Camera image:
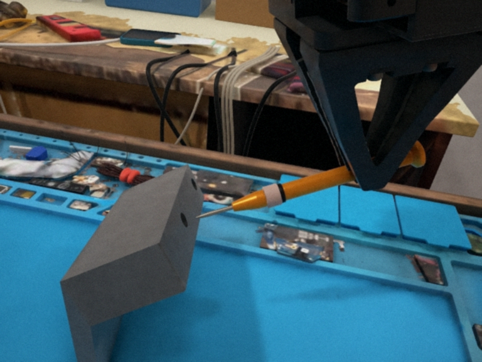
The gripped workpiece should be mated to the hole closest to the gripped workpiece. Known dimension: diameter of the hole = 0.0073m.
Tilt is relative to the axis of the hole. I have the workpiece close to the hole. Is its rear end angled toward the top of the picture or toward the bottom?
Bottom
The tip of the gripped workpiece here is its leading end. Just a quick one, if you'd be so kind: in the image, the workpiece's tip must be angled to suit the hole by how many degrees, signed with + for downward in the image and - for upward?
+5°
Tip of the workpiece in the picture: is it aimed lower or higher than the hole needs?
higher
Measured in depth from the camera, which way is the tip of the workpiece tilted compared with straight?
Toward the camera
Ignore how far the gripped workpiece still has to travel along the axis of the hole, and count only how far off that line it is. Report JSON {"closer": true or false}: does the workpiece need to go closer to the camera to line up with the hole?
{"closer": true}
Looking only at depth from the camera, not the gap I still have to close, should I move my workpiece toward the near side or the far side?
Toward the near side.
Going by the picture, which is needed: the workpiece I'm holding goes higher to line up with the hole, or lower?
higher
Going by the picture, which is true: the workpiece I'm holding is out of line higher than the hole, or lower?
lower
